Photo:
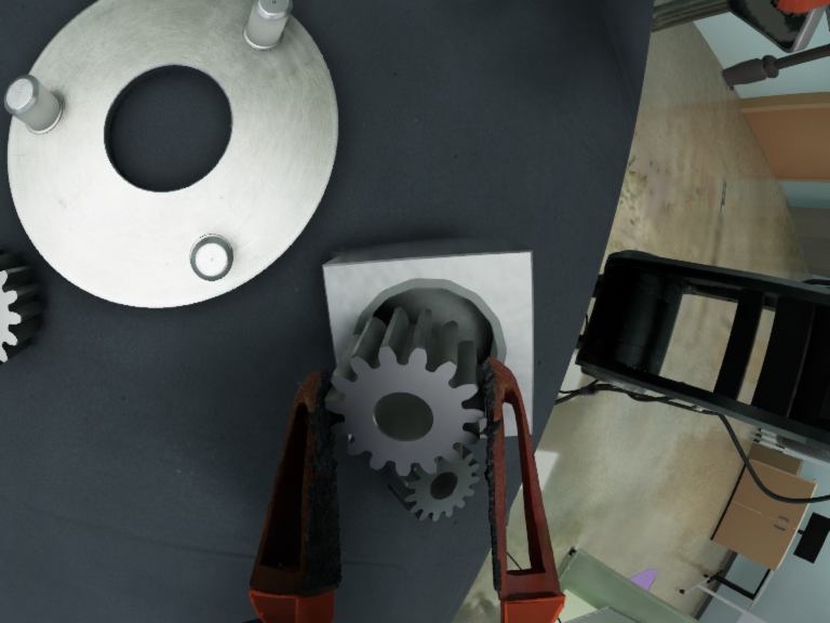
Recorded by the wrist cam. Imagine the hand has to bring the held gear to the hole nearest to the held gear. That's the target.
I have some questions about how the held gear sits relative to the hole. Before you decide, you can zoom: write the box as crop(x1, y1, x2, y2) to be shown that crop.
crop(270, 230, 550, 510)
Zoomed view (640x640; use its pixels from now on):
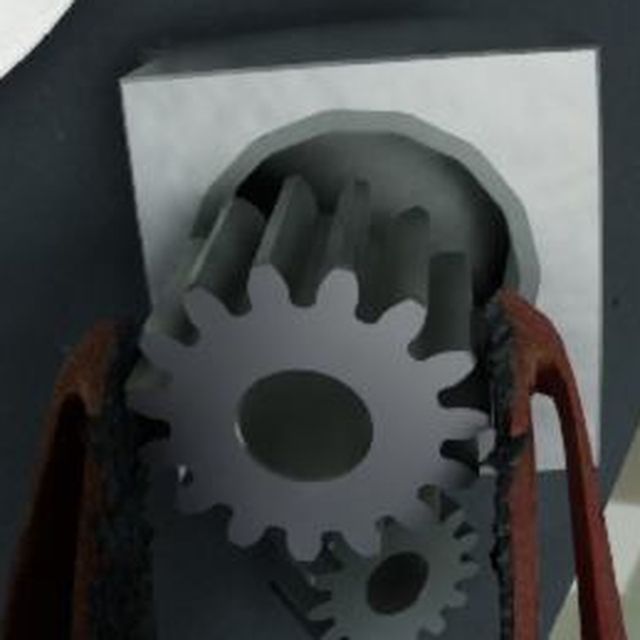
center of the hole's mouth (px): [361, 285]
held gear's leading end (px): [326, 320]
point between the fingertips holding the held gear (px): [316, 321]
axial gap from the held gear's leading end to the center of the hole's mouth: 4.2 mm
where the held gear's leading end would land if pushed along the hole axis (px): [328, 308]
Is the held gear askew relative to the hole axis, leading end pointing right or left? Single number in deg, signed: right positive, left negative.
0
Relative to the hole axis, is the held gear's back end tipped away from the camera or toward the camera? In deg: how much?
away, 7°
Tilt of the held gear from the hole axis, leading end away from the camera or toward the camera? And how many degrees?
toward, 7°
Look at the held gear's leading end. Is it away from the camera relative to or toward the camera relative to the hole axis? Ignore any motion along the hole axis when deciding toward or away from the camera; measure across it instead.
away
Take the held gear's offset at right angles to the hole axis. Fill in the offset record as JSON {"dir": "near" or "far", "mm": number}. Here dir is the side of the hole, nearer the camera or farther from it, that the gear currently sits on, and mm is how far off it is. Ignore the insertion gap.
{"dir": "far", "mm": 4.3}
